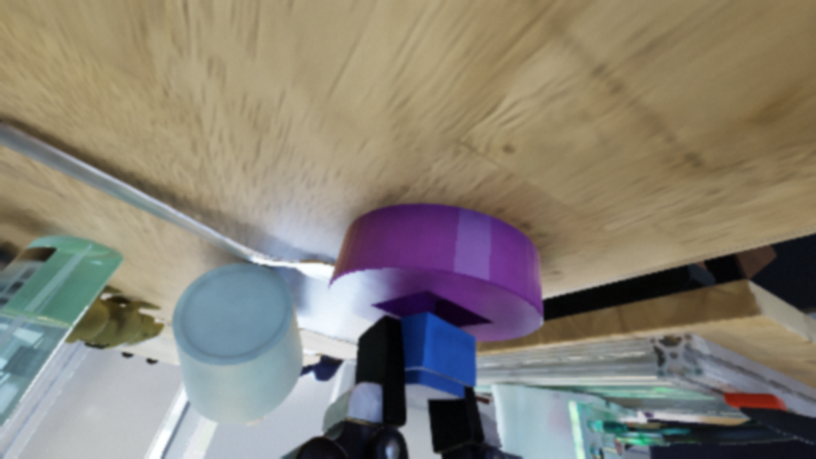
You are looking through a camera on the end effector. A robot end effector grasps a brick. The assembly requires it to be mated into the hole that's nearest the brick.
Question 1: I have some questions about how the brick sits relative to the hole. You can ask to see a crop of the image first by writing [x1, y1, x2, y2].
[300, 239, 520, 459]
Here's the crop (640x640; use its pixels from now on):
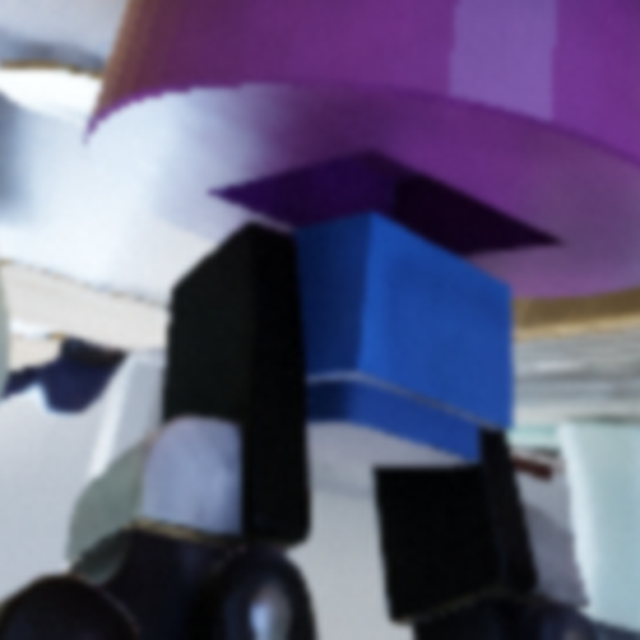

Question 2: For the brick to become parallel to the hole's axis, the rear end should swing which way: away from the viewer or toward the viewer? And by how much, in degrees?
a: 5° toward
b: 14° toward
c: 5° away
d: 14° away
c

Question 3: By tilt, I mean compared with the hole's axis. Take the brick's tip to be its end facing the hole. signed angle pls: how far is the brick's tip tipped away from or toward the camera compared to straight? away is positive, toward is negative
+5°

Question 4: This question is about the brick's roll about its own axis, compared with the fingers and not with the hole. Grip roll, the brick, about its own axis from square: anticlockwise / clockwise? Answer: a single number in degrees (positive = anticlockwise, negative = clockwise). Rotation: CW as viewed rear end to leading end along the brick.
-9

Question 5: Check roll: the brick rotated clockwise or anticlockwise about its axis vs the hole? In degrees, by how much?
Clockwise, 6°

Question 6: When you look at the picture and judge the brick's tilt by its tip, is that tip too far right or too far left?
The tip is too far left.

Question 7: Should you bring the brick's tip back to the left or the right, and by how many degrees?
The right, 3°

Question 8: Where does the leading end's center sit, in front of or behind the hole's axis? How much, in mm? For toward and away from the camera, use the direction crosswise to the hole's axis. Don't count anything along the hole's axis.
Behind, 11.9 mm

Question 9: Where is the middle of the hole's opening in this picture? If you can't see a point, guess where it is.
(380, 216)

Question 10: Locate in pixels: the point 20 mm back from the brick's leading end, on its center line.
(347, 415)

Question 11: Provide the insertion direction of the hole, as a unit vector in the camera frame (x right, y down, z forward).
[0.17, -0.84, 0.52]

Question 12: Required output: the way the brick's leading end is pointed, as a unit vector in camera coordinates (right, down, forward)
[0.12, -0.80, 0.59]

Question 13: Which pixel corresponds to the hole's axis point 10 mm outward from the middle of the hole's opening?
(370, 290)

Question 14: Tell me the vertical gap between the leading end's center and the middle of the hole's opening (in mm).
4.4 mm

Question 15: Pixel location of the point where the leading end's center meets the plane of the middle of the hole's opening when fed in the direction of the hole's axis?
(364, 237)
